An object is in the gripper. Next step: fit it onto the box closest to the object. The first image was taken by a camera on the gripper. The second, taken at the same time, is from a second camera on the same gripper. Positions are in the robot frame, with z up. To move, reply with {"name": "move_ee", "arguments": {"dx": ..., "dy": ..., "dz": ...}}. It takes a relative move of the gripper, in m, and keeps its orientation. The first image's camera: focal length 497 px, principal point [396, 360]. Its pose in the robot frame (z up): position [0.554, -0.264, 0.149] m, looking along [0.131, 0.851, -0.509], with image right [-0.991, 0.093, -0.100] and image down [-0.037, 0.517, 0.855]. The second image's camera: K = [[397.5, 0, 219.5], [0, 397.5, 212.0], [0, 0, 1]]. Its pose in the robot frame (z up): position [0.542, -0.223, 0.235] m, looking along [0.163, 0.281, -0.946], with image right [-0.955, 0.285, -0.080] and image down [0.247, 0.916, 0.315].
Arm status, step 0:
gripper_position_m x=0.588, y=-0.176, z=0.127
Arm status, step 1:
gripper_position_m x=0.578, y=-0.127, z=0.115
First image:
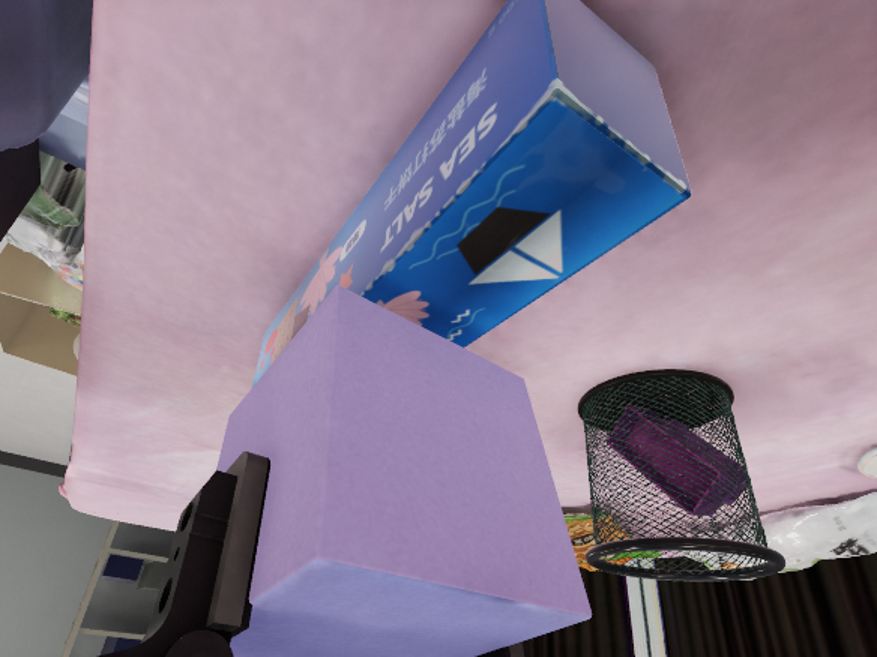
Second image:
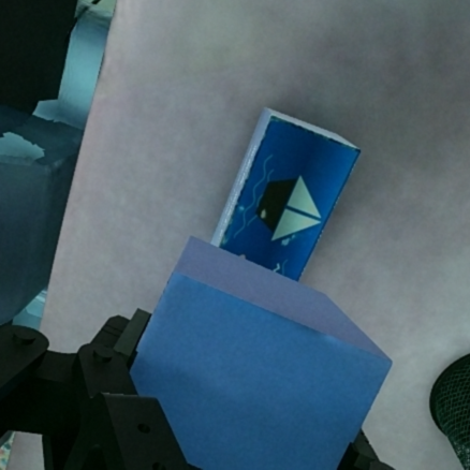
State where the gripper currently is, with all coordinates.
x=0.578, y=-0.127, z=0.115
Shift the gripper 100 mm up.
{"name": "move_ee", "arguments": {"dx": 0.000, "dy": 0.000, "dz": 0.100}}
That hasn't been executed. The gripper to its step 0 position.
{"name": "move_ee", "arguments": {"dx": 0.010, "dy": -0.049, "dz": 0.012}}
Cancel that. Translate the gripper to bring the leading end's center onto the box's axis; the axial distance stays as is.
{"name": "move_ee", "arguments": {"dx": 0.001, "dy": 0.010, "dz": 0.000}}
